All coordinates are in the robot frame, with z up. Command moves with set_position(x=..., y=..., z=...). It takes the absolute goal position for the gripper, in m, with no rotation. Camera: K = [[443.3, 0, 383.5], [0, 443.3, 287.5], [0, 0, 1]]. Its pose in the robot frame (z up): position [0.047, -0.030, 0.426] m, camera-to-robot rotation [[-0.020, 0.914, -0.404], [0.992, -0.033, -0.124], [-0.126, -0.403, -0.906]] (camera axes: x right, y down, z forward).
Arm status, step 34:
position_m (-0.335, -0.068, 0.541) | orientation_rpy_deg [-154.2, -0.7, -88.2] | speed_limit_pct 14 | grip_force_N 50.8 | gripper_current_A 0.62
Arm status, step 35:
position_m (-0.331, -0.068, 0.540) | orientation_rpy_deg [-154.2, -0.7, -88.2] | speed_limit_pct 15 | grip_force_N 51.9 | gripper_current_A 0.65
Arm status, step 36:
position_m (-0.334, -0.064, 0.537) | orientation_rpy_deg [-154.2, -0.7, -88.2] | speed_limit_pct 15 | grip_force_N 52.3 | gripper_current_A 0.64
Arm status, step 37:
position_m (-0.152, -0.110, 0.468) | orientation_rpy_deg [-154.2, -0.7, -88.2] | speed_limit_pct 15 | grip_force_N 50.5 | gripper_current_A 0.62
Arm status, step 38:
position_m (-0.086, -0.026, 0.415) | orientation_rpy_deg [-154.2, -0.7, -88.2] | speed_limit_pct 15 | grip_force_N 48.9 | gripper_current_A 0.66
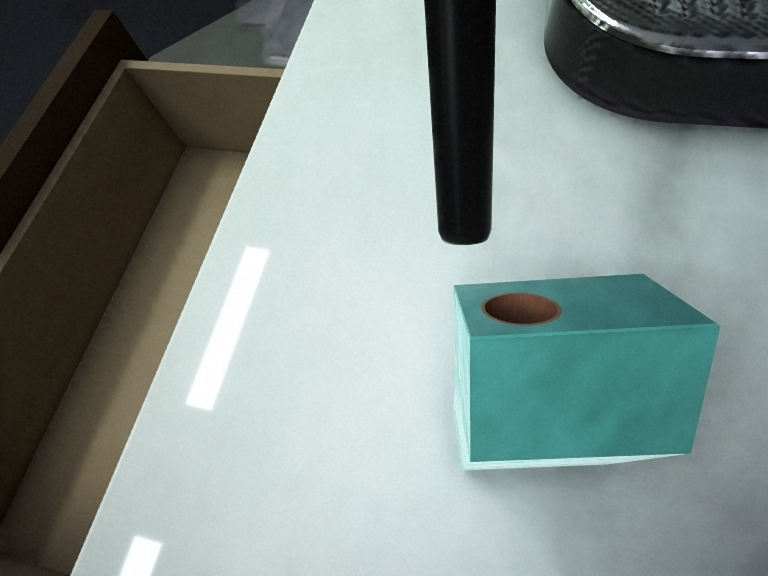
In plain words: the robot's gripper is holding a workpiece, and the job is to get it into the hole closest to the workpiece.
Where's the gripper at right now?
(-0.086, -0.026, 0.415)

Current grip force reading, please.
48.9 N

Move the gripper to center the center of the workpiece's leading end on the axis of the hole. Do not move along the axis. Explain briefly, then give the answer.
Now at (-0.086, -0.026, 0.415)
Move by (-0.002, 0.013, -0.002)
x: -0.086 - 0.002 = -0.088
y: -0.026 + 0.013 = -0.013
z: 0.415 - 0.002 = 0.413
Answer: set_position(x=-0.088, y=-0.013, z=0.413)

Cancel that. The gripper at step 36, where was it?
(-0.334, -0.064, 0.537)

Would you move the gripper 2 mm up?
set_position(x=-0.086, y=-0.026, z=0.417)
